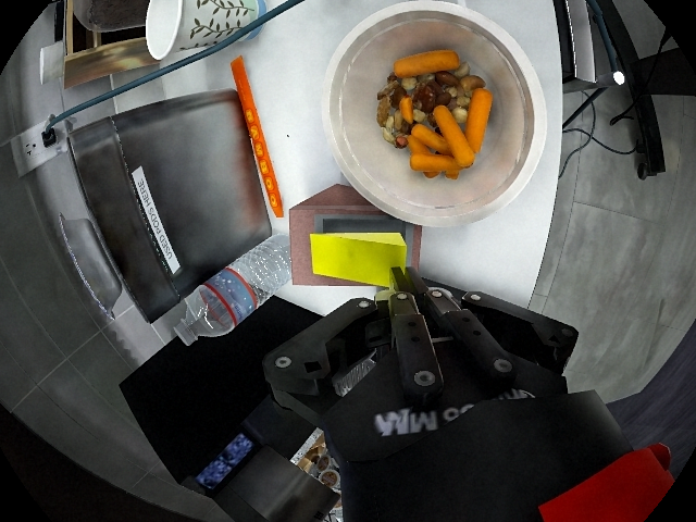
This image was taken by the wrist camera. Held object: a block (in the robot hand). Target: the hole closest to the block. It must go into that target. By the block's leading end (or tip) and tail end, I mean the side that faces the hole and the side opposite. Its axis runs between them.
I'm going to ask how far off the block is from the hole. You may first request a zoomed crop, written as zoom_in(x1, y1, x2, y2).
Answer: zoom_in(260, 150, 480, 370)
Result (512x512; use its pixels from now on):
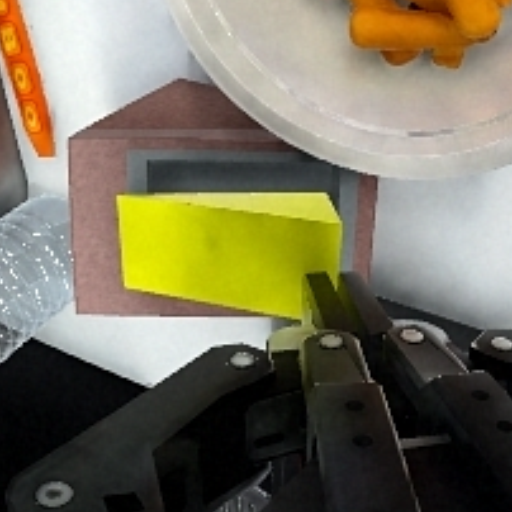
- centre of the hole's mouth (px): [243, 212]
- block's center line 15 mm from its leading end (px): [224, 260]
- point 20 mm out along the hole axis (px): [247, 228]
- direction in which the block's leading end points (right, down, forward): [0.00, -0.40, 0.92]
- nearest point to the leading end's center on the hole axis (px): [250, 238]
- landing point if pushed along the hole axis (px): [219, 214]
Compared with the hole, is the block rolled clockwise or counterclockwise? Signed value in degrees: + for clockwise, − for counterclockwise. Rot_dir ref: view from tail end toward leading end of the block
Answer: -1
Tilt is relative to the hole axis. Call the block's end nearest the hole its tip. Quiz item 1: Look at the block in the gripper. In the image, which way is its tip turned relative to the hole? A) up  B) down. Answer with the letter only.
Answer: A
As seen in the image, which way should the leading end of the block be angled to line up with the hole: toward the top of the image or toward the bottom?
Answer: bottom
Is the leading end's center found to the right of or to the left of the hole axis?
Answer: left
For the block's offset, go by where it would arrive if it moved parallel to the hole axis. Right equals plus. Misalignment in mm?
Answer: -8.3 mm
